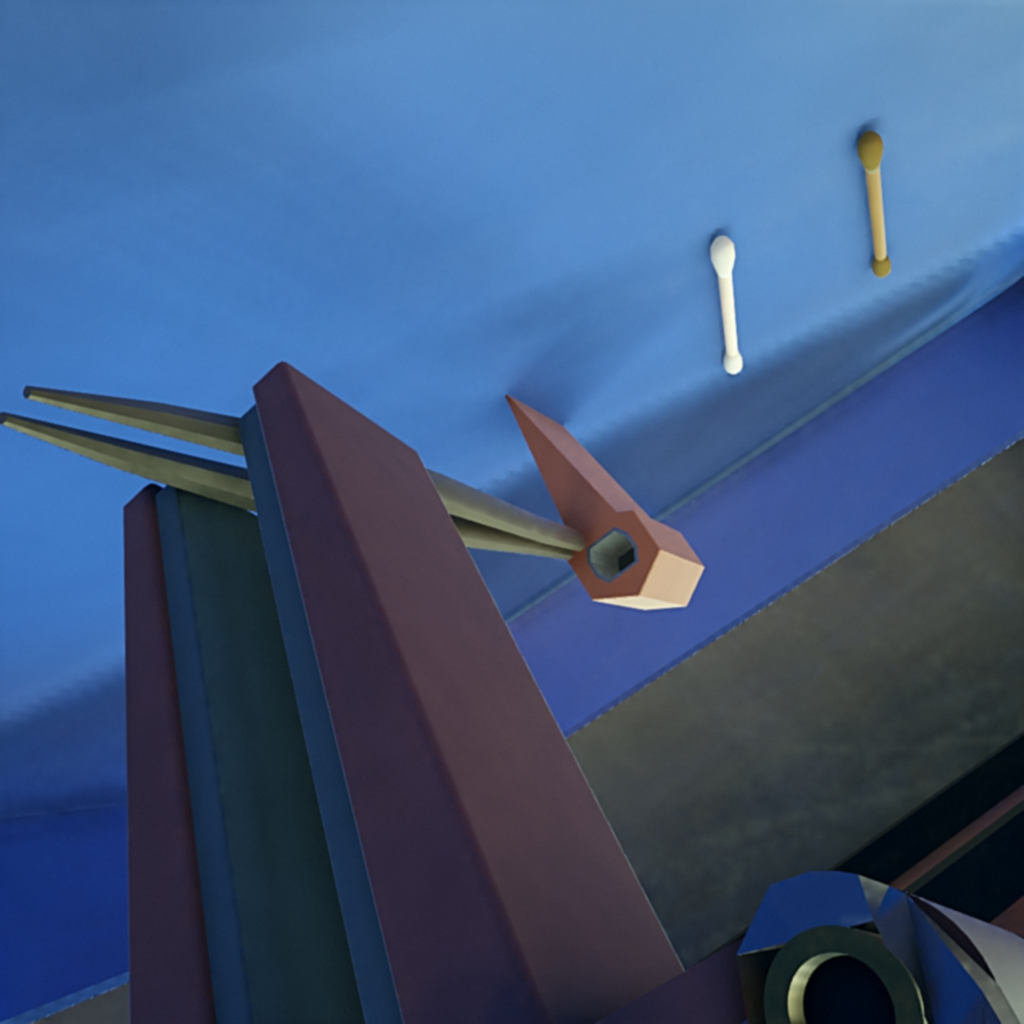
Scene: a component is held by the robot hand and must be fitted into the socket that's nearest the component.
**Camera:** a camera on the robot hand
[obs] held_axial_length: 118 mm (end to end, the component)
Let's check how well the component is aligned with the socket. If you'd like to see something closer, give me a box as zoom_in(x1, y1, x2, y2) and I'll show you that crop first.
zoom_in(500, 430, 720, 650)
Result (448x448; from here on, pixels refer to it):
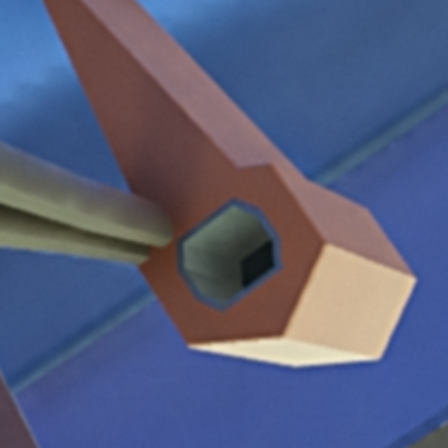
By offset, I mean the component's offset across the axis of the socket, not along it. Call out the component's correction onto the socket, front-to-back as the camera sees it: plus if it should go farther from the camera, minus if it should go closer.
-8.2 mm
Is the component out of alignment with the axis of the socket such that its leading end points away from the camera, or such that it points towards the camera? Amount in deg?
away, 1 degree
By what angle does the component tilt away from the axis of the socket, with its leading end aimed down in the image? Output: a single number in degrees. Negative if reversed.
-1
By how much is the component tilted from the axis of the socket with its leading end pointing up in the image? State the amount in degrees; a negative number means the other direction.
1
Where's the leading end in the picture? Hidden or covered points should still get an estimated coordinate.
(142, 231)
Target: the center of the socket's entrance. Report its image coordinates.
(228, 254)
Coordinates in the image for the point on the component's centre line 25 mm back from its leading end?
(32, 204)
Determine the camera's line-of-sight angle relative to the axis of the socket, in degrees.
20 degrees
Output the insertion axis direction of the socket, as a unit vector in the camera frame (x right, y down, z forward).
[0.42, 0.15, 0.90]
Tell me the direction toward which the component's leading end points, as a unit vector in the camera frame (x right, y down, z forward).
[0.42, 0.12, 0.90]
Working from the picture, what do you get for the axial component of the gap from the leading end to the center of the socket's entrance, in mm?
1.6 mm
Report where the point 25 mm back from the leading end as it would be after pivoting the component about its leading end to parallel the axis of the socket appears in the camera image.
(32, 197)
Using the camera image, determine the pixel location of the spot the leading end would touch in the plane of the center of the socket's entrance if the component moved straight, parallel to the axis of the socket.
(149, 233)
